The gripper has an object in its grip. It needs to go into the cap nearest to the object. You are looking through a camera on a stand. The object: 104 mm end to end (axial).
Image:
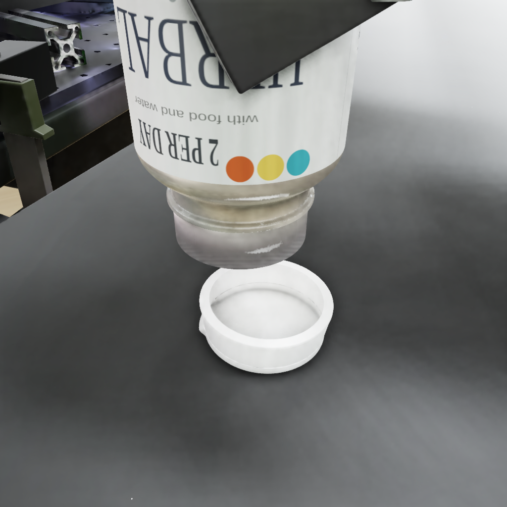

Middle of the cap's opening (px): (266, 297)
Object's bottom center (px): (241, 229)
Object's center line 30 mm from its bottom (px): (240, 123)
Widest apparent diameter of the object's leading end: 130 px
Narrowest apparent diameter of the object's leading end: 71 px
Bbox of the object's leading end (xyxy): [175, 197, 305, 269]
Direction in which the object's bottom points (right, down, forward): [-0.01, 0.81, 0.59]
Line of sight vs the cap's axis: 49°
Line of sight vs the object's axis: 57°
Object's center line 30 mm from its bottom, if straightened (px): (244, 123)
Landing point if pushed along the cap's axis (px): (238, 300)
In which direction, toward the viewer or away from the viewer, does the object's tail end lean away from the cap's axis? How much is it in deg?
0°
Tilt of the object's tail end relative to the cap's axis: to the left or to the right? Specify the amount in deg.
Left, 2°
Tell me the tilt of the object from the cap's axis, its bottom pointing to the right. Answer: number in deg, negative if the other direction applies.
2
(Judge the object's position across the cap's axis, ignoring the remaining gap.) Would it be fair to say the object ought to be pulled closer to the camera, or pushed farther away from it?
pushed
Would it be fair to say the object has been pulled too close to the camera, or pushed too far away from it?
pulled
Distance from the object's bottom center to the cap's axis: 9 mm
